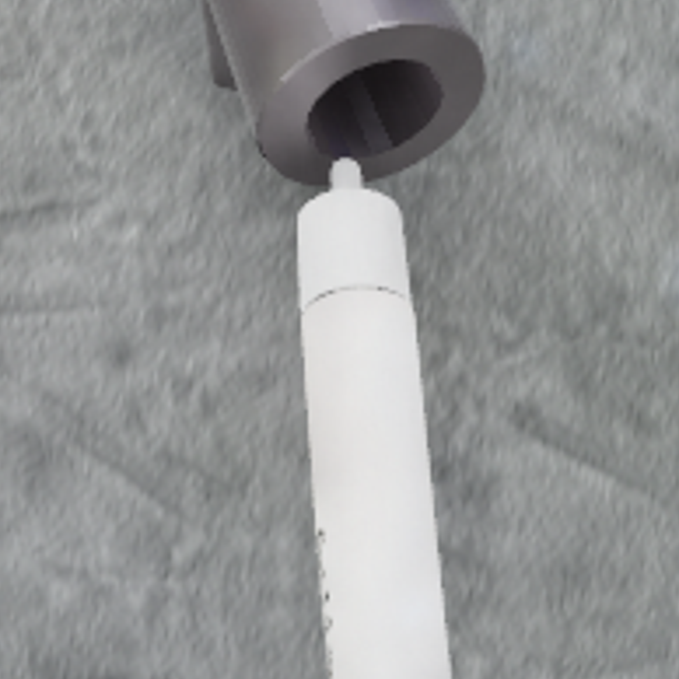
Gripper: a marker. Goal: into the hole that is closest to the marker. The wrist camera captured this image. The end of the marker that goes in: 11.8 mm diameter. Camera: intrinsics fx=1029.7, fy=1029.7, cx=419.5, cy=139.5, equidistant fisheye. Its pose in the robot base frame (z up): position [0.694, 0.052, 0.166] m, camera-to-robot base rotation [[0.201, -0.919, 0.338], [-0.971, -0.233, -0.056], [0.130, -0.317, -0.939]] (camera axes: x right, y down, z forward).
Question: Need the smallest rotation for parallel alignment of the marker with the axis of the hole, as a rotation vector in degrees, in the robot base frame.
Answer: [6, -1, 14]
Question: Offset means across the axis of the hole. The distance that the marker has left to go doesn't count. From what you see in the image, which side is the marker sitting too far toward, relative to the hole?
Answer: The left
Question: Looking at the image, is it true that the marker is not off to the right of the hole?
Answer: Yes
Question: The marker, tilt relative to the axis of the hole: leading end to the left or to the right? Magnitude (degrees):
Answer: 14° right
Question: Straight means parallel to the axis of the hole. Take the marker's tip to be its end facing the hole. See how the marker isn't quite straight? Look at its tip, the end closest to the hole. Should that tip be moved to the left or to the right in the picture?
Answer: Left
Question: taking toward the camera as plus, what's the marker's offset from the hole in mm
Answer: -5 mm
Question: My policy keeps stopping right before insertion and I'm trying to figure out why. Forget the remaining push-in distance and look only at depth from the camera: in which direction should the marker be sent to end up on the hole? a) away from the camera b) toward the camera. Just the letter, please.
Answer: b
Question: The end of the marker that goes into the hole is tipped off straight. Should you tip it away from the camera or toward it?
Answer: toward
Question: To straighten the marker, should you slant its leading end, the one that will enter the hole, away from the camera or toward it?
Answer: toward
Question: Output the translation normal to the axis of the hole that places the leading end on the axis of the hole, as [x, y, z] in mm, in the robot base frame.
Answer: [4.0, -2.9, 5.3]
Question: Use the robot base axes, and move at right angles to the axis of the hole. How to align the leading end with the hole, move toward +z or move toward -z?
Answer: +z
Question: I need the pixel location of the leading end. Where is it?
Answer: [344, 161]
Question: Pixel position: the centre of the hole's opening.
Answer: [375, 111]
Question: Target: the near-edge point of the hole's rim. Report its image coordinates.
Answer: [358, 68]
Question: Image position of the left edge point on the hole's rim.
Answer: [307, 141]
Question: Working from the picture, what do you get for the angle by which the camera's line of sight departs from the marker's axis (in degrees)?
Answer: 50
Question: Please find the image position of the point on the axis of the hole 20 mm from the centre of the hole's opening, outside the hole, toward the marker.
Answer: [438, 250]
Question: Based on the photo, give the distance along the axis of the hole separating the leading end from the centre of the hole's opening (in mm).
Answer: 2
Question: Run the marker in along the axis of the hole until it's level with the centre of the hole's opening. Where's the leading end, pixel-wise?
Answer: [340, 151]
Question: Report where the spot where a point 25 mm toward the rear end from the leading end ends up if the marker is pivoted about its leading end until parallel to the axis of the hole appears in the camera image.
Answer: [420, 339]
